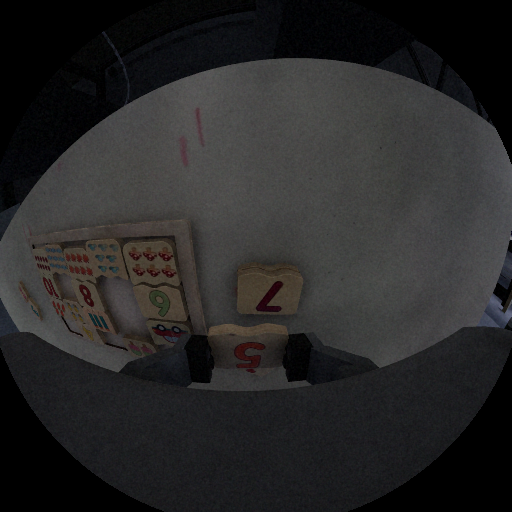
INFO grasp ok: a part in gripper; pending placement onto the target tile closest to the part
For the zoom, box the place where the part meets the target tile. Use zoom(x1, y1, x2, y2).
zoom(140, 220, 330, 410)
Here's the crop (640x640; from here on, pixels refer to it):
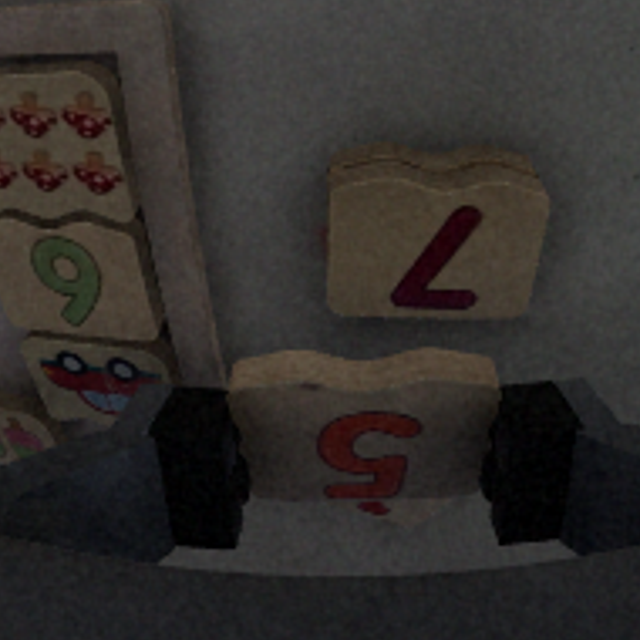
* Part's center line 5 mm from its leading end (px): (364, 443)
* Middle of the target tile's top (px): (436, 255)
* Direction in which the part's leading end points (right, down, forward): [-0.05, -0.38, 0.92]
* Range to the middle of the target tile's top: 10.4 cm
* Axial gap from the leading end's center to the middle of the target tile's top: 24 mm
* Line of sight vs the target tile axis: 36°
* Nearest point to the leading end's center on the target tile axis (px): (451, 360)
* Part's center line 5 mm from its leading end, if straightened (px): (364, 444)
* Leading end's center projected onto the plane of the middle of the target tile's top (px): (365, 310)
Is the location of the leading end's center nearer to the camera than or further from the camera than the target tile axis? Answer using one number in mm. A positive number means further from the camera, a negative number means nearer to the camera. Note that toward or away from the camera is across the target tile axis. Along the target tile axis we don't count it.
+11
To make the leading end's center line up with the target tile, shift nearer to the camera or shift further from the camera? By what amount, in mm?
11 mm nearer
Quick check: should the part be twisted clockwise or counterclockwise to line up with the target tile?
clockwise
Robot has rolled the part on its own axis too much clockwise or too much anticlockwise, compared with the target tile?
anticlockwise
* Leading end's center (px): (364, 417)
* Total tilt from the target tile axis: 2°
